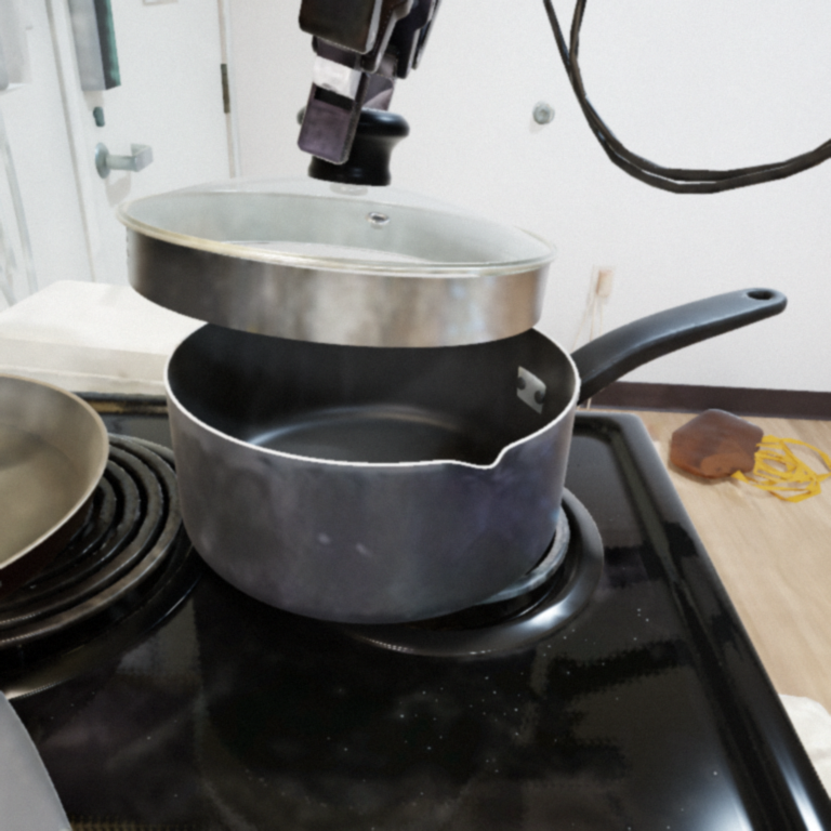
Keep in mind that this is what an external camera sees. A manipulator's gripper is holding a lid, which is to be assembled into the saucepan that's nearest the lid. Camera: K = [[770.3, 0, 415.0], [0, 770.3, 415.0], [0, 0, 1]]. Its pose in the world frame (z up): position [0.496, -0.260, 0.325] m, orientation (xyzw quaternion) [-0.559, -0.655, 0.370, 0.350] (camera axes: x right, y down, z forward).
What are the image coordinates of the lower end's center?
[341, 286]
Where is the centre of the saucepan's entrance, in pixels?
[373, 360]
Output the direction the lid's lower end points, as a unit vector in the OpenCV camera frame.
[-0.11, 0.92, 0.38]
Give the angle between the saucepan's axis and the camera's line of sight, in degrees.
65
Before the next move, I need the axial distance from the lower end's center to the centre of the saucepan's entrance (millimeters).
37
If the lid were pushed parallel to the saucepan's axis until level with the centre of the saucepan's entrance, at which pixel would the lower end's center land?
[341, 355]
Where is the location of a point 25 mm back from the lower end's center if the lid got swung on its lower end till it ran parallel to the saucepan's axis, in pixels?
[341, 235]
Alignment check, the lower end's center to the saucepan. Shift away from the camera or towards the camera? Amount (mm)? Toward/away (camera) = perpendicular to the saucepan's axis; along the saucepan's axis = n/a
5 mm towards
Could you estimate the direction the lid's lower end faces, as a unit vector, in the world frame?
[0.12, -0.05, -0.99]
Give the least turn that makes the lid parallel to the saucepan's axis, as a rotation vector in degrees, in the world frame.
[3, 7, 0]
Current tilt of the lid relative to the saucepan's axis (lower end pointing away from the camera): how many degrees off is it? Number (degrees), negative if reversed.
-6
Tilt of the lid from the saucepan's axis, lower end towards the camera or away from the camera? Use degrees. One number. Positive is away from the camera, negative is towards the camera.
-6
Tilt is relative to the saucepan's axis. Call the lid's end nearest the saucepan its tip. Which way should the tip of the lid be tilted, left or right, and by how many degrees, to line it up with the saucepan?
Right, 4 degrees
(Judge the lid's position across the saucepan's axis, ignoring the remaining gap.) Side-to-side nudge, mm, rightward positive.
16 mm
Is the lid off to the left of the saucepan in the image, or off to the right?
It's off to the left.
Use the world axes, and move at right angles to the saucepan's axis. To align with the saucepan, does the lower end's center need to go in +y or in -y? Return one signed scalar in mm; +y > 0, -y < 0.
17
